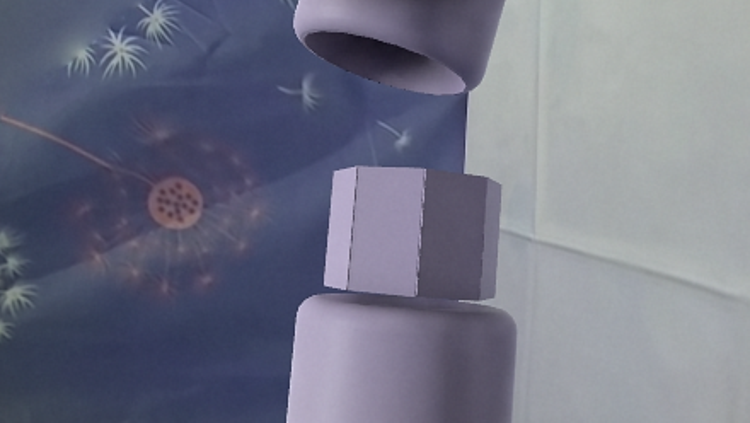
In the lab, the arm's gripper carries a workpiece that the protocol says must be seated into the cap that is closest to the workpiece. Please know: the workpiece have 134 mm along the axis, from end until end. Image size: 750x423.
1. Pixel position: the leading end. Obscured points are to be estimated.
[418, 178]
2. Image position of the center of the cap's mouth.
[385, 65]
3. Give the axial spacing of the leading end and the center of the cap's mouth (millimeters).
12
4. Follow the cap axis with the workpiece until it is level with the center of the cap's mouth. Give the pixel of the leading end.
[449, 69]
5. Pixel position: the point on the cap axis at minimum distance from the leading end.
[356, 165]
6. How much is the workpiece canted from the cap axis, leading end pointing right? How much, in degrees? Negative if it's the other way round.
-11
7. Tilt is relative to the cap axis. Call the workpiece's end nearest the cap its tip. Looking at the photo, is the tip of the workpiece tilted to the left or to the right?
To the left.
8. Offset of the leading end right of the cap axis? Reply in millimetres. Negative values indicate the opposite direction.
7
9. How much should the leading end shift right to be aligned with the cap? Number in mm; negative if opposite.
-7
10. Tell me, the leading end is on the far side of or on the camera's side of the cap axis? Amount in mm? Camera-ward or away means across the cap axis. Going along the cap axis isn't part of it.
6 mm to the camera's side
